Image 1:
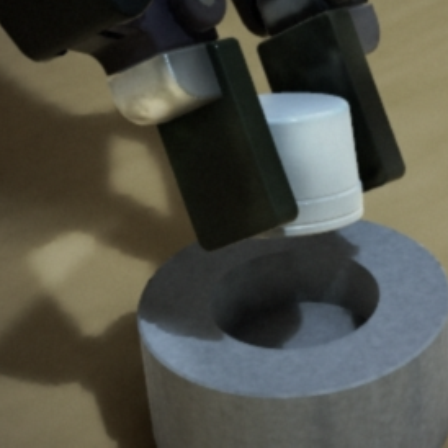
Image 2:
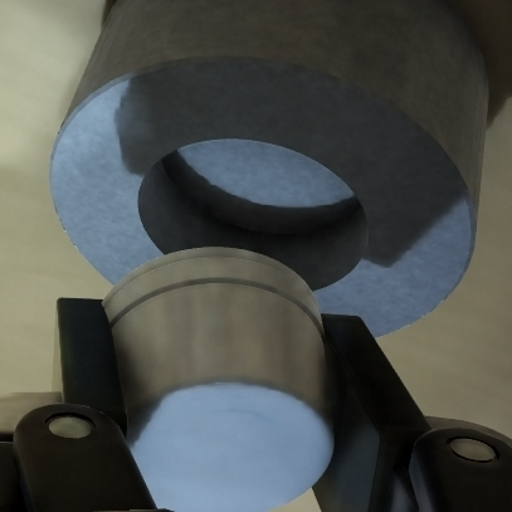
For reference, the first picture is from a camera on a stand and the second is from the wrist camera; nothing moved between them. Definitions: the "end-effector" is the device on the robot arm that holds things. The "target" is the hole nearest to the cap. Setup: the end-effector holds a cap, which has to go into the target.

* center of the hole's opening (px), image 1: (293, 297)
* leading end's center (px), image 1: (282, 218)
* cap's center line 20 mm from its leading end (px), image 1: (276, 121)
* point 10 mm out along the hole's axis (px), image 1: (290, 258)
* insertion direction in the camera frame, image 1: [0.06, 0.84, 0.54]
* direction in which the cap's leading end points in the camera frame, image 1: [0.05, 0.97, 0.24]
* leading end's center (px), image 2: (205, 329)
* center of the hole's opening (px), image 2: (249, 222)
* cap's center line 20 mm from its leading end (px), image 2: (219, 437)
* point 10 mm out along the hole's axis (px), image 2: (237, 271)
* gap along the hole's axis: 21.4 mm
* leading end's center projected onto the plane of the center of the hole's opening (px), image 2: (234, 221)
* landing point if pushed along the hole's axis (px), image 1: (290, 304)
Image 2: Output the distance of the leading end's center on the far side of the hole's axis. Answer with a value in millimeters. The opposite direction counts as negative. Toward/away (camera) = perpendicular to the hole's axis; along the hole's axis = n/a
0.7
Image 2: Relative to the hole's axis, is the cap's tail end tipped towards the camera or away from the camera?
towards
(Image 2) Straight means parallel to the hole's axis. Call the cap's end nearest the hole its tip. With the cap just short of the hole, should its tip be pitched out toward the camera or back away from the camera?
Out toward the camera
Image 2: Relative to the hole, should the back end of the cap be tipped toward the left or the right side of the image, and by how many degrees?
Toward the left side, 15.6 degrees
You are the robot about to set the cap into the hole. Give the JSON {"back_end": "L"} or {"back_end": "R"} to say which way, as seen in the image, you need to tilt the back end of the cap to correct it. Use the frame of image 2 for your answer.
{"back_end": "L"}
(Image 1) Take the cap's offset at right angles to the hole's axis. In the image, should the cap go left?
No
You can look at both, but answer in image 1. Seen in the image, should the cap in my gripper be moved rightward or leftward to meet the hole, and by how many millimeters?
Rightward, 0.9 mm
